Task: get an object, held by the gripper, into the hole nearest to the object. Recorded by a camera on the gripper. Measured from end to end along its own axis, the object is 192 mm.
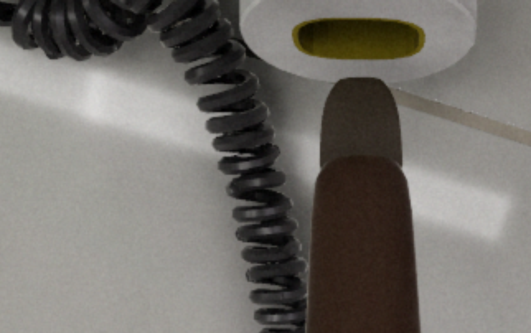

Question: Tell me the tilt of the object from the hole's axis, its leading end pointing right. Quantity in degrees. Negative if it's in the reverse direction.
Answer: -1
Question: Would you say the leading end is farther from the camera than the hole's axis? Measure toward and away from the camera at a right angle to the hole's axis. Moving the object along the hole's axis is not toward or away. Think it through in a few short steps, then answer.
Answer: Leading end at (360, 79), hole at (358, 40)
Gap along the axis ≈ 5.7 mm
Pushed straight in, it lands at (360, 49)
Its miss has a component of 9.4 px farther from the camera
Scale that way ≈ 2.3 px/mm
Offset = 9.4 / 2.3 = 4.1 mm
Final answer: Yes
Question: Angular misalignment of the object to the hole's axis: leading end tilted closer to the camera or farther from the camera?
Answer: Farther
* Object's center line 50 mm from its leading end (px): (362, 299)
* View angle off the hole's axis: 66 degrees
